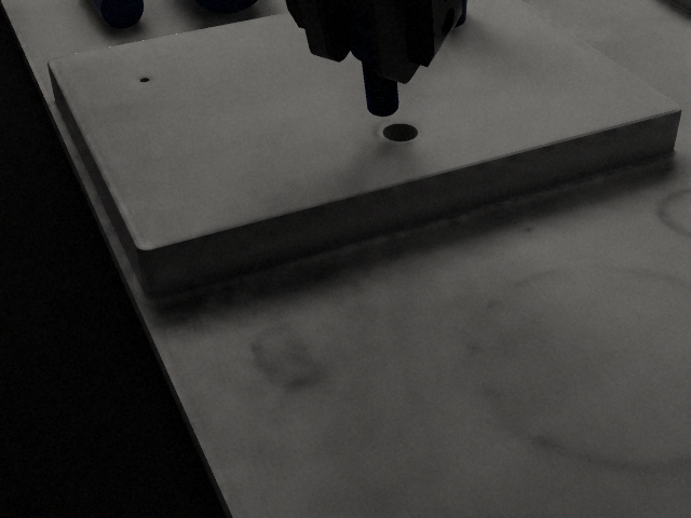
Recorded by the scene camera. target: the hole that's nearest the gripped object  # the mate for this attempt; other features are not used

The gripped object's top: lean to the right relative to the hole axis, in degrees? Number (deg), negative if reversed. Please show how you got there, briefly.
Bottom at [383, 106]
10 mm back along its center line: [380, 77]
If it were straight, that would be at [383, 71]
The difference has a component of 3.3 px to the left
At about 4.0 px/mm, that's 3.3 / 4.0 = 0.8 mm
Its top leans asin(0.8 / 10) = 5° that way, so its bottom points to the right
Answer: -5
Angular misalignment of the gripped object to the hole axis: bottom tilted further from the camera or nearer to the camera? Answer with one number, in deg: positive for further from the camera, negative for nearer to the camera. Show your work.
Bottom at [383, 106]
10 mm back along its center line: [380, 77]
If it were straight, that would be at [383, 71]
The difference has a component of 4.9 px nearer to the camera
At about 1.84 px/mm, that's 4.9 / 1.84 = 2.7 mm
Its top leans asin(2.7 / 10) = 16° that way, so its bottom points further from the camera
Answer: 16
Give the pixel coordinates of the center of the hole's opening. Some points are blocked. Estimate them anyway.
[400, 132]
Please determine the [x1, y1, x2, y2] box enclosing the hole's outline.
[383, 123, 417, 141]
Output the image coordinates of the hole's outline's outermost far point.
[400, 123]
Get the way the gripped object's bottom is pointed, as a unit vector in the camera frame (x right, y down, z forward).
[0.11, 0.60, 0.79]
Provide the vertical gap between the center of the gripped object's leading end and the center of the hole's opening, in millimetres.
7.1 mm
